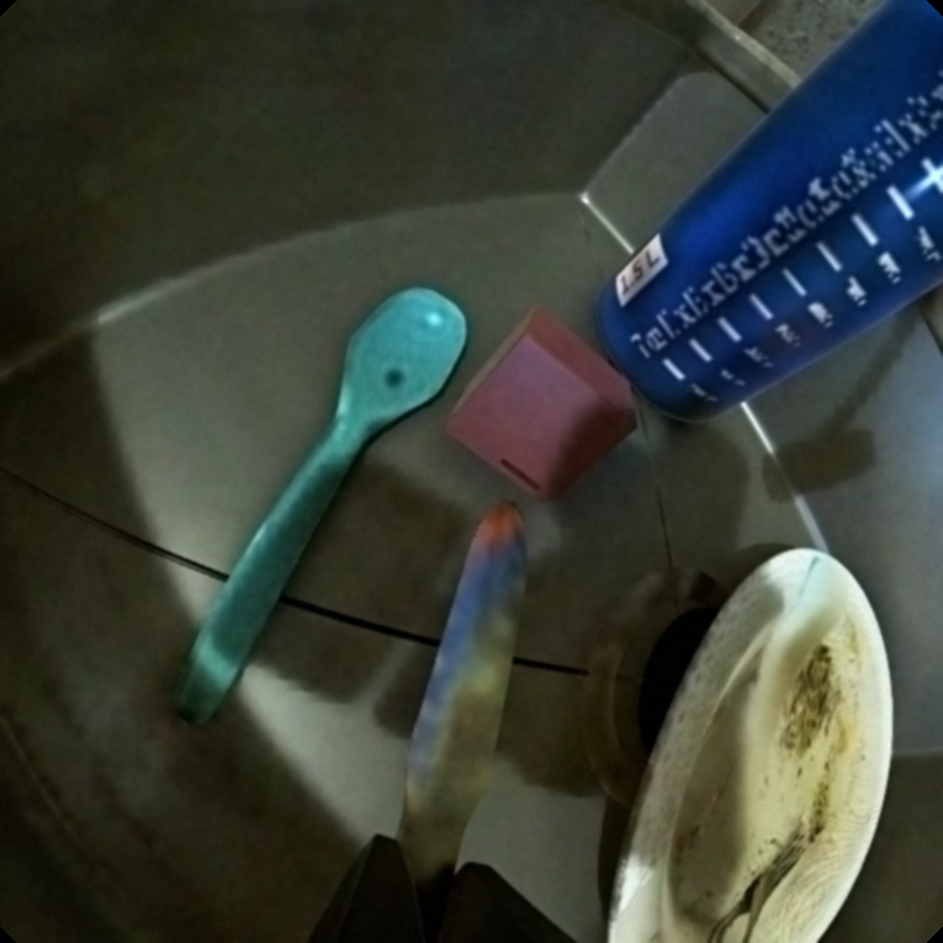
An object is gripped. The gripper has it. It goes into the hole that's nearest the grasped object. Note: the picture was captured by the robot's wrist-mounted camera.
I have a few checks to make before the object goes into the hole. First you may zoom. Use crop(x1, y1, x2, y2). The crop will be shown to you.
crop(370, 380, 650, 660)
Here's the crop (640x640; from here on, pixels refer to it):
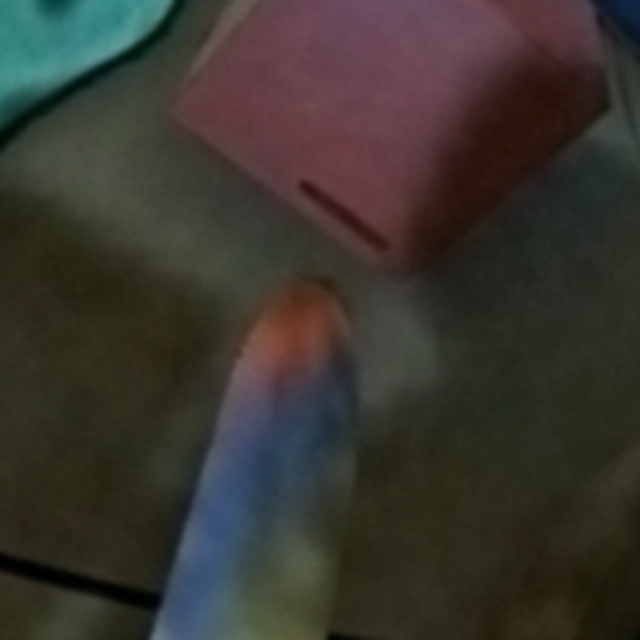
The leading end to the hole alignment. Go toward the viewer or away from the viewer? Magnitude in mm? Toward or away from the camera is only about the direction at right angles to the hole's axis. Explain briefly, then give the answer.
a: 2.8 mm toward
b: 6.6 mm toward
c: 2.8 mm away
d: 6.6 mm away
Leading end at [324, 290], hole at [344, 216]
Gap along the axis ≈ 12.7 mm
Pushed straight in, it lands at [339, 232]
Its miss has a component of 16.7 px away from the viewer
Scale that way ≈ 5.89 px/mm
Offset = 16.7 / 5.89 = 2.8 mm
Final answer: a
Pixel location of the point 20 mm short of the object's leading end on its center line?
[298, 402]
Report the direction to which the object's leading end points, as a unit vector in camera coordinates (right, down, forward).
[0.21, -0.57, 0.79]
